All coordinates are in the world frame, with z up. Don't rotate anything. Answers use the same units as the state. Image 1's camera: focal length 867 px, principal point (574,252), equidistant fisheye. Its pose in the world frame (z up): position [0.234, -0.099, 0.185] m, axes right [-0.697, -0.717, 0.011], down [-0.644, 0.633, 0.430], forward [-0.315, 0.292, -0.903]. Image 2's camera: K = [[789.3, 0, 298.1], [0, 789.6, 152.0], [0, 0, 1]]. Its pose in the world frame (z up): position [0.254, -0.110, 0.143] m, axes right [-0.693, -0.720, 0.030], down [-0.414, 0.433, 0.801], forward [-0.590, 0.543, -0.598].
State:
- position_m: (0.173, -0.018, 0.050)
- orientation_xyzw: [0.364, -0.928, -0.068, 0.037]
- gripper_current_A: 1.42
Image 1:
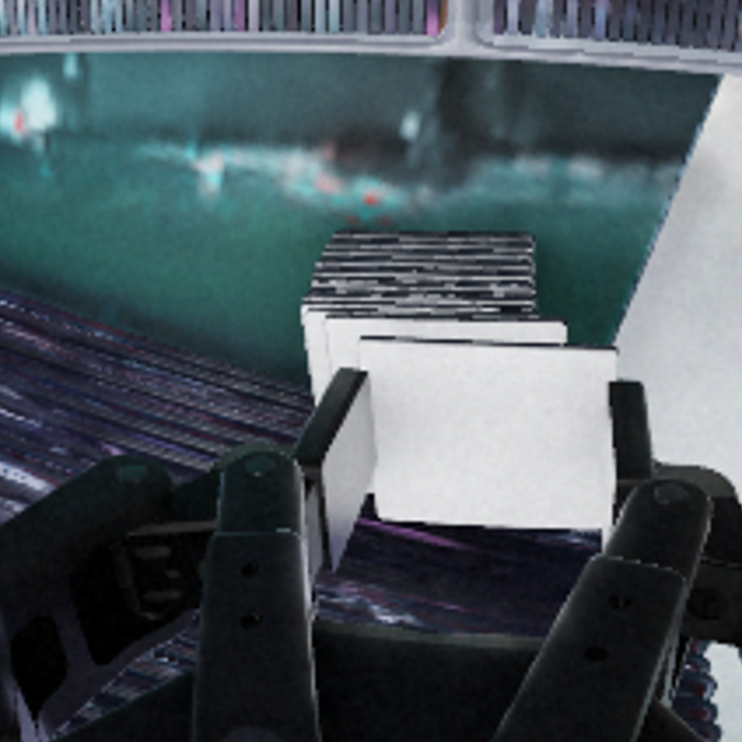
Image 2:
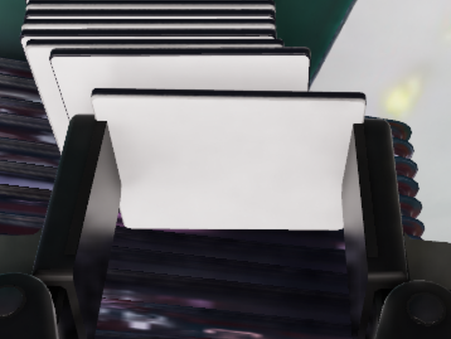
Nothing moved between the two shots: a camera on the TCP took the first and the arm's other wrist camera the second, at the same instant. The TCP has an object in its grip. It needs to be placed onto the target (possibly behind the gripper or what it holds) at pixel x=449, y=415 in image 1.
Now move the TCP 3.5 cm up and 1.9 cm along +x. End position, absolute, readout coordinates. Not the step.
(0.192, -0.018, 0.085)
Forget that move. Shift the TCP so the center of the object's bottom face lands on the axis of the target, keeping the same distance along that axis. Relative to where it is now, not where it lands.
(0.005, 0.007, 0.000)
